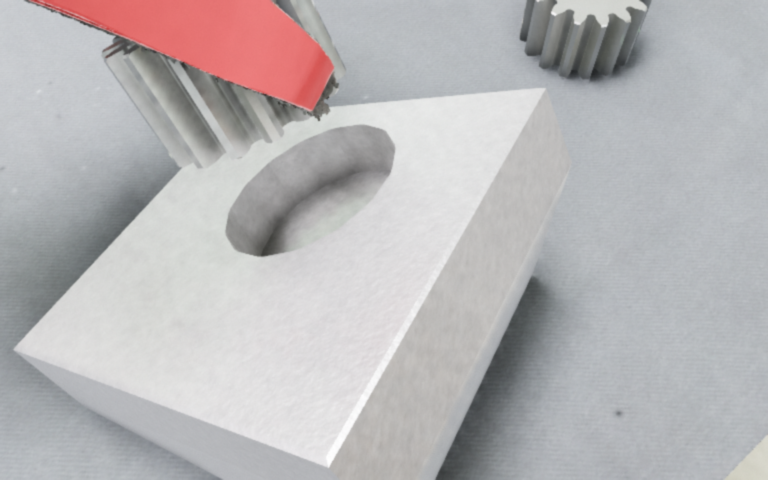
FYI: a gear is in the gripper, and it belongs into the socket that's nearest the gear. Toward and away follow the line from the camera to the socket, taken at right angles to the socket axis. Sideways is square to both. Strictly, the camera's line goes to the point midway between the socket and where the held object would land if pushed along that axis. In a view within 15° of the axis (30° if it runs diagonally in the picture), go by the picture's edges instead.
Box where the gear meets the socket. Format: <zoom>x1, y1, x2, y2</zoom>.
<zoom>100, 0, 440, 340</zoom>
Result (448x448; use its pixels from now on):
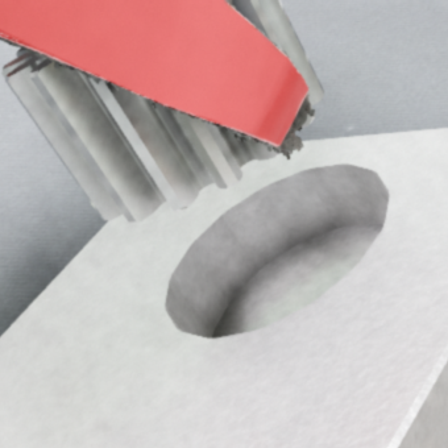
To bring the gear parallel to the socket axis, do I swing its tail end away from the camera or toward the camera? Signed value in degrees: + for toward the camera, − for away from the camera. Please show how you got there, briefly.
Leading end at [209, 146]
10 mm back along its center line: [177, 93]
If it were straight, that would be at [175, 96]
The difference has a component of 1.2 px away from the camera
At about 2.02 px/mm, that's 1.2 / 2.02 = 0.6 mm
Its tail end leans asin(0.6 / 10) = 3° that way, so its leading end points toward the camera
Final answer: 3
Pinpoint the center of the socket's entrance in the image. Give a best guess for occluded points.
[274, 244]
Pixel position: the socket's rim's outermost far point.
[243, 198]
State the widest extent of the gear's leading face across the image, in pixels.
256 px
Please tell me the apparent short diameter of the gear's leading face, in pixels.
82 px
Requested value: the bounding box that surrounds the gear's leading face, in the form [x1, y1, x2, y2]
[95, 79, 325, 224]
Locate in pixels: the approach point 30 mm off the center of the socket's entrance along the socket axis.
[181, 105]
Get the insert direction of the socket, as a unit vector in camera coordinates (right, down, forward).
[0.43, 0.69, 0.59]
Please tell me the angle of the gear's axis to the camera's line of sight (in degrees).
72°
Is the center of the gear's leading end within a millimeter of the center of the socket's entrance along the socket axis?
No
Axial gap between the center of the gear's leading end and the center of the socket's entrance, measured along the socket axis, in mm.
21.9 mm
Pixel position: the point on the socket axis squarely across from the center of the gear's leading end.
[208, 146]
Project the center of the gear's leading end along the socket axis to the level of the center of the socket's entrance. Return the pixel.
[274, 245]
